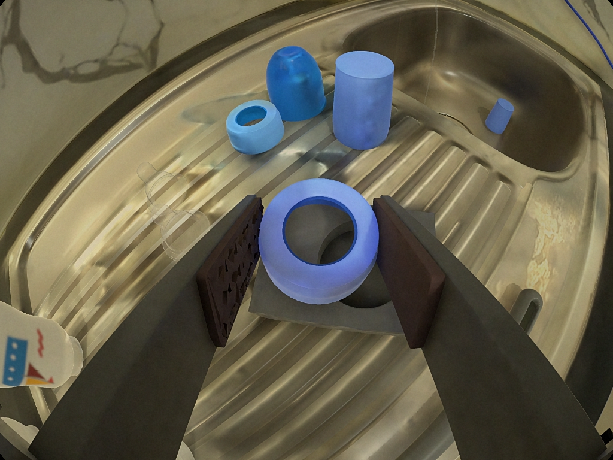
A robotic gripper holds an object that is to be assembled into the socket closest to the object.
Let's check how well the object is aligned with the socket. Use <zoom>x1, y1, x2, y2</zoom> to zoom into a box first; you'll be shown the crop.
<zoom>180, 80, 490, 390</zoom>
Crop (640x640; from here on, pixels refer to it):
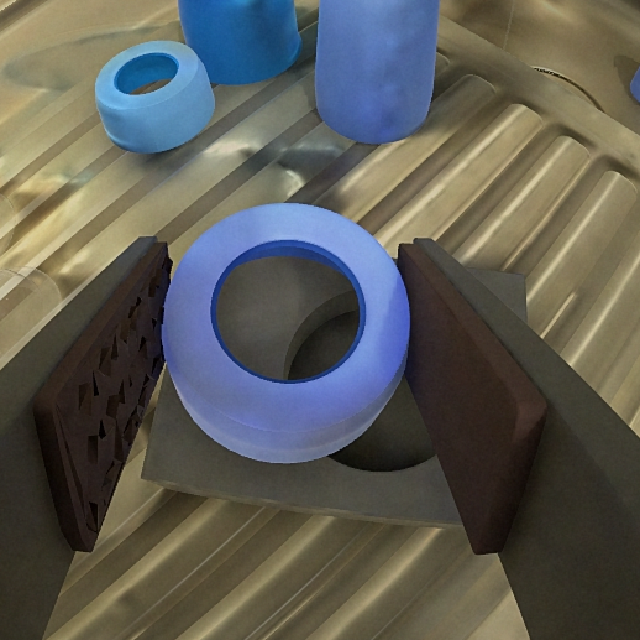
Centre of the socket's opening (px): (380, 374)
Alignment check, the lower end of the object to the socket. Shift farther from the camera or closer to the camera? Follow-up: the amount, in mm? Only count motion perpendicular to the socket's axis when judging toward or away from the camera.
3.4 mm farther
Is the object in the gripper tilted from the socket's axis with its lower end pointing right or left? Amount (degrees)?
6° left
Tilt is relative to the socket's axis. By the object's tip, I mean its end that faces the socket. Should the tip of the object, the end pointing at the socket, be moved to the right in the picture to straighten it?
Yes
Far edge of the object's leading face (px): (296, 248)
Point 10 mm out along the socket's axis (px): (385, 360)
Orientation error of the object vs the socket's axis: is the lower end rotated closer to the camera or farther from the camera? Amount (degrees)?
1° farther
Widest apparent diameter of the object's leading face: 226 px
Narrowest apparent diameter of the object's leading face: 214 px
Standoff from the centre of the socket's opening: 21.4 mm
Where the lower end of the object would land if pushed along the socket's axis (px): (289, 380)
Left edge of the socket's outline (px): (283, 365)
